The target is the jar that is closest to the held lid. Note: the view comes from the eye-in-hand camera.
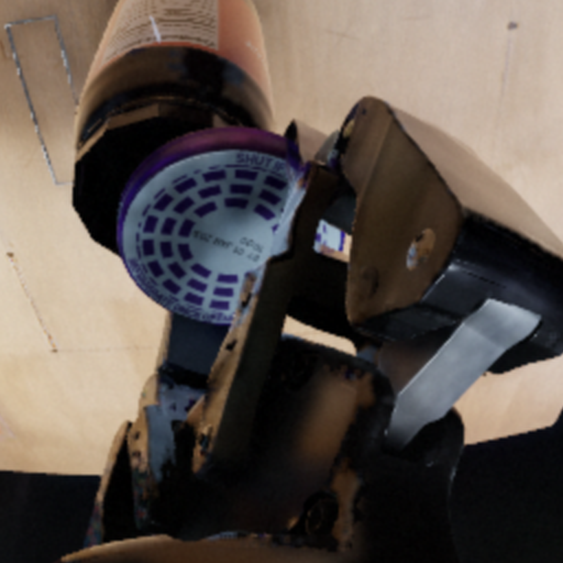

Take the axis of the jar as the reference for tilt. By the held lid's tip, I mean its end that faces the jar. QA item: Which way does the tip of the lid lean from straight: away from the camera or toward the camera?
The tip leans 5.5° away from the camera.
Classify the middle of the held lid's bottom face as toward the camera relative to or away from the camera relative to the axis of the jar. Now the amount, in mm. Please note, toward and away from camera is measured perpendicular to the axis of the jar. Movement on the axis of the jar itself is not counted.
Away, 2.9 mm
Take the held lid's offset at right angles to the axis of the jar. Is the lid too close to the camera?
No.
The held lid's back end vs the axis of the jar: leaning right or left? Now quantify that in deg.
Right, 0.1°
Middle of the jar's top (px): (168, 202)
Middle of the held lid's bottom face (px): (230, 226)
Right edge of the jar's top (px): (268, 206)
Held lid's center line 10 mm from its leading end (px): (231, 247)
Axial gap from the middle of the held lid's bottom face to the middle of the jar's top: 6.6 mm
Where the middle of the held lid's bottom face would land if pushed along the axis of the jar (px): (230, 212)
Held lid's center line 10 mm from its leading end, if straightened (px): (231, 249)
